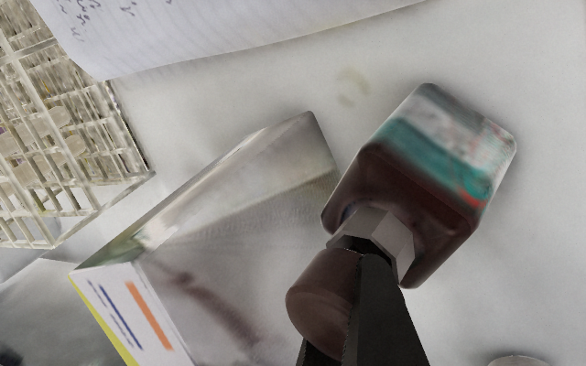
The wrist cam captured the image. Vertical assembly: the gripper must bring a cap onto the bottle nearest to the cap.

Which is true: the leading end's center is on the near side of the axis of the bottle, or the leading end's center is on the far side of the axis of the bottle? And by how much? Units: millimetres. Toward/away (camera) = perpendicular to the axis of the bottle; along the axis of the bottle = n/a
Far side, 0.2 mm
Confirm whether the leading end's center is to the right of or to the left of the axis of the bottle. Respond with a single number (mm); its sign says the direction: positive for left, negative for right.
-2.5
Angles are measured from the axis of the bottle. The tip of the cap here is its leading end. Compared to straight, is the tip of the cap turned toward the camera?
Yes
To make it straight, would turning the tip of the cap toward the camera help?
No
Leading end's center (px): (357, 286)
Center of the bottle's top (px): (361, 263)
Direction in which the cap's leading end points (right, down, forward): [0.54, -0.58, 0.62]
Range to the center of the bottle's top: 14.4 cm
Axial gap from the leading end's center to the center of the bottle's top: 7.1 mm
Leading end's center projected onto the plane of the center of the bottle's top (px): (369, 269)
